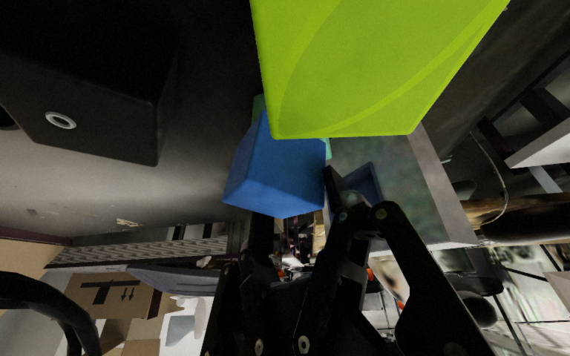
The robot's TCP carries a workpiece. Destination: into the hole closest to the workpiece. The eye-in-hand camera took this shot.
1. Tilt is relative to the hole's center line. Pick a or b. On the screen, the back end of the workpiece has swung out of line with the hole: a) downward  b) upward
b
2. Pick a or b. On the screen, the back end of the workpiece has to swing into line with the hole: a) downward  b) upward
a
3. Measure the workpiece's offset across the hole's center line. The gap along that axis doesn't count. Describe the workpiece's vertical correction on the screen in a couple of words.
Move it down
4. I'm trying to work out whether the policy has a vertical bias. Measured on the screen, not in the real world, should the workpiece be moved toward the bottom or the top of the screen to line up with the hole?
Bottom
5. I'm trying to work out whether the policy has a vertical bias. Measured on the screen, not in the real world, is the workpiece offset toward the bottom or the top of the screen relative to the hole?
Top
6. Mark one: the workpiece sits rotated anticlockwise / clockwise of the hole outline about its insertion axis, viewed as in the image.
clockwise
